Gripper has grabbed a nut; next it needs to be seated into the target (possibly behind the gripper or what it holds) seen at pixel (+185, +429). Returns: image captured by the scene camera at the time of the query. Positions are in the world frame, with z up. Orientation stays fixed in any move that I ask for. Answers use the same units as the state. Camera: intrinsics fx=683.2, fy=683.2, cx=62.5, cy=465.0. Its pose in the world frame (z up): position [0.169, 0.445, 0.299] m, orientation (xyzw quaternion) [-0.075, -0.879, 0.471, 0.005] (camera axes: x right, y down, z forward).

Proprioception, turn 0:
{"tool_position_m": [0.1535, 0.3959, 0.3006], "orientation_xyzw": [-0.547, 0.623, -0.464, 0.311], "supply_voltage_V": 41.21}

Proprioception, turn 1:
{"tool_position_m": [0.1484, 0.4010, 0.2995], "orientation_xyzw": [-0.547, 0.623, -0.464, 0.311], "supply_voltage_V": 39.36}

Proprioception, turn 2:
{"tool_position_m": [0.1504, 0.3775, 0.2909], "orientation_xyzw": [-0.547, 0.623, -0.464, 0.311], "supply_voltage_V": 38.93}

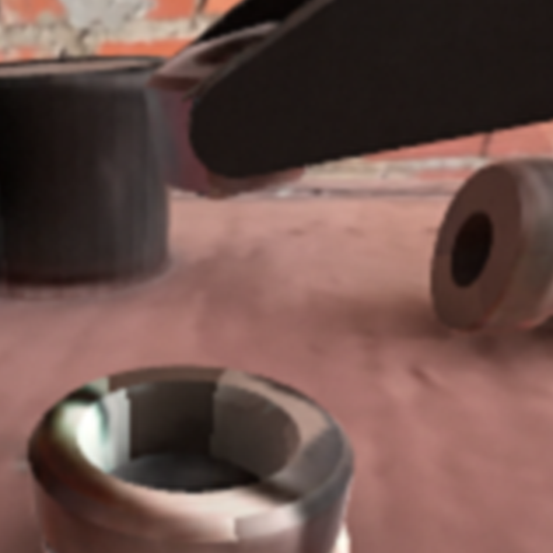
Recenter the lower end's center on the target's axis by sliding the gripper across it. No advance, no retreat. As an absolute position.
[0.1548, 0.3762, 0.2909]

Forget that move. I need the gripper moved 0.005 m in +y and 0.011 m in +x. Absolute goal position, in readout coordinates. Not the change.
[0.1614, 0.3825, 0.2909]
